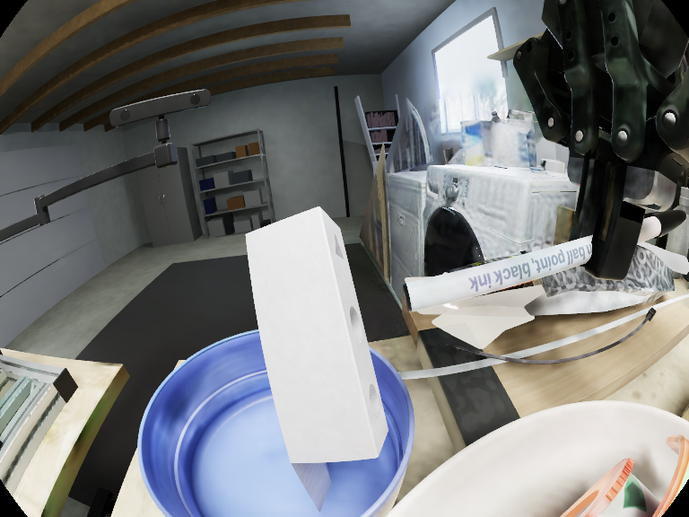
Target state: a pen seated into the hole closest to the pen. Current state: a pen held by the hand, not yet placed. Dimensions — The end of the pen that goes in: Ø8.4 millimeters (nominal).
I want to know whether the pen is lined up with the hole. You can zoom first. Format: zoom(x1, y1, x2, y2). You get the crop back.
zoom(290, 190, 500, 400)
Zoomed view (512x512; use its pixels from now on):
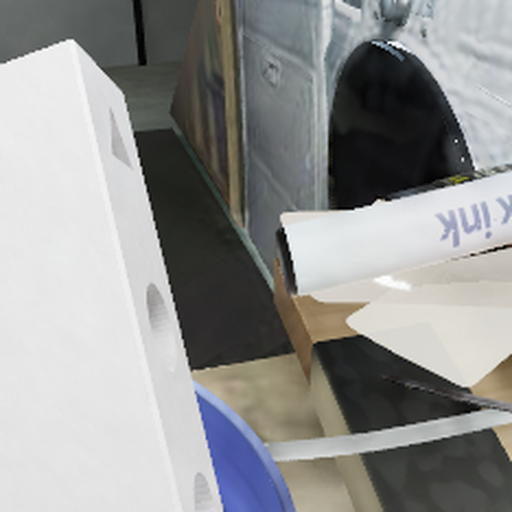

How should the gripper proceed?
Swing the pen's rear end 3.2 degrees toward the top of the picture and 5.8 degrees to the near side, pivoting on its leading end. Move the pen 4 mm toward the bottom of the picture and 2 mm to the near side. Then push it straight in.

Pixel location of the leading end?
(281, 263)

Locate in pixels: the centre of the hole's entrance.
(162, 326)

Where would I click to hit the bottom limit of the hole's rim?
(173, 370)

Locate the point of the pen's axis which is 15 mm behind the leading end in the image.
(404, 234)

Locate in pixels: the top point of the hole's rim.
(150, 282)

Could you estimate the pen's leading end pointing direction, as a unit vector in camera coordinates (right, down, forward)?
[-0.97, 0.22, 0.12]

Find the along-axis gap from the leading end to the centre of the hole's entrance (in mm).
15 mm

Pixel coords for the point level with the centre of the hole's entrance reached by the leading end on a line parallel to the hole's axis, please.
(157, 296)

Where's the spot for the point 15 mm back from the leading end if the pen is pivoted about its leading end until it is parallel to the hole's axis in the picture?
(404, 226)
